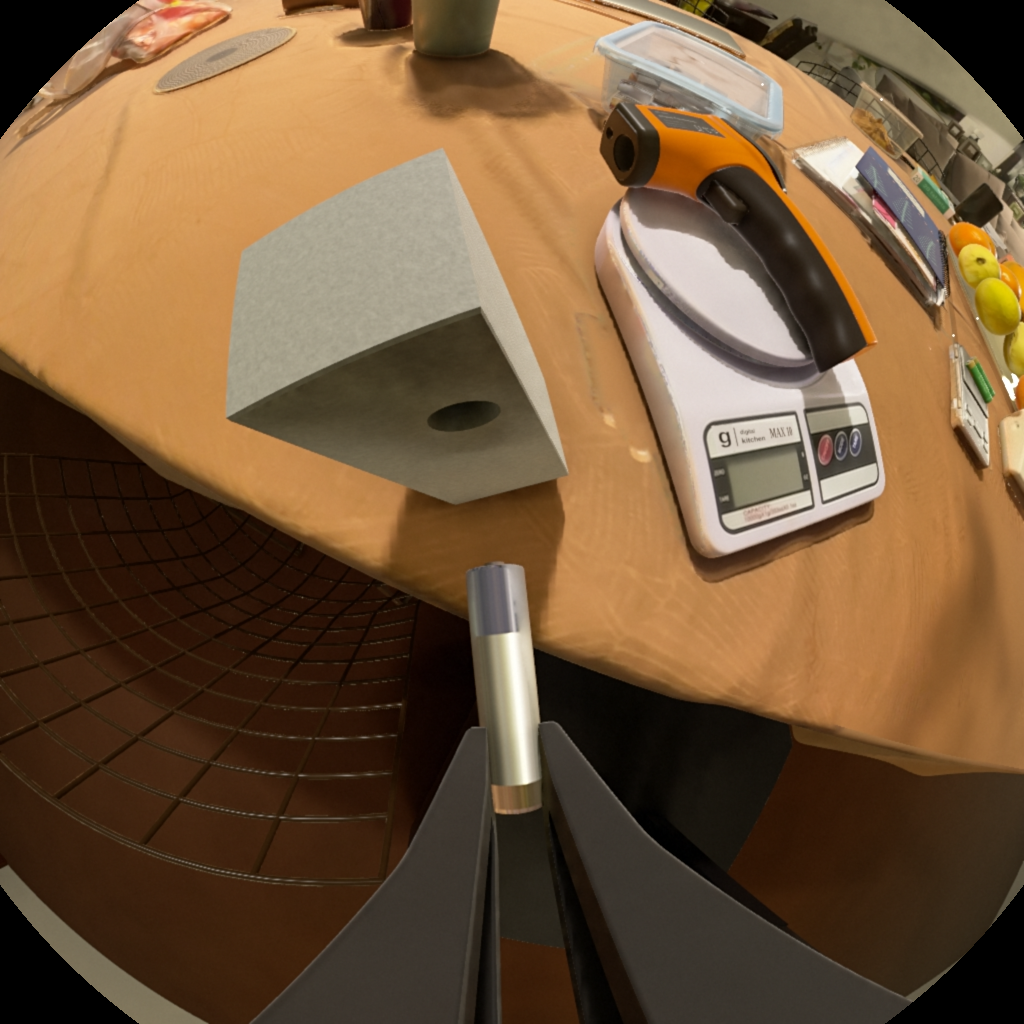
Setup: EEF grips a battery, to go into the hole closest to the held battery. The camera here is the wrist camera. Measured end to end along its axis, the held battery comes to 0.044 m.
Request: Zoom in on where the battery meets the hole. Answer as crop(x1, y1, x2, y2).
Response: crop(310, 350, 770, 810)
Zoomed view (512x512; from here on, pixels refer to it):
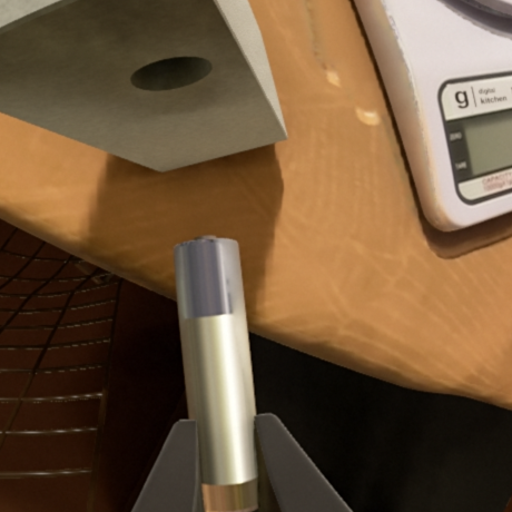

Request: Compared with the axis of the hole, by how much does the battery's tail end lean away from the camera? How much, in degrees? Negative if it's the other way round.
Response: -8

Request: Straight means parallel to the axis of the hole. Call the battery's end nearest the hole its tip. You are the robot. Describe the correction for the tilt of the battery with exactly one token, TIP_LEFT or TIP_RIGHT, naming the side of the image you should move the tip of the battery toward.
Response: TIP_LEFT

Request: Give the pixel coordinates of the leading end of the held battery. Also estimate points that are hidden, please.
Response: (204, 237)

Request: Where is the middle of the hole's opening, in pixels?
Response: (171, 74)

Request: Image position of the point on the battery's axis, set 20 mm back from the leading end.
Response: (216, 363)

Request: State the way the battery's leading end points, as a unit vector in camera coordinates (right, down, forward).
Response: [-0.10, -0.95, 0.29]

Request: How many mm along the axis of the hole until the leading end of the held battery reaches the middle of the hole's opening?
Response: 28.1 mm

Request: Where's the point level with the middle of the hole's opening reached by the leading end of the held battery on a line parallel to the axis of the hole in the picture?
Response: (171, 75)

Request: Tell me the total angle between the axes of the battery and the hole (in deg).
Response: 10°
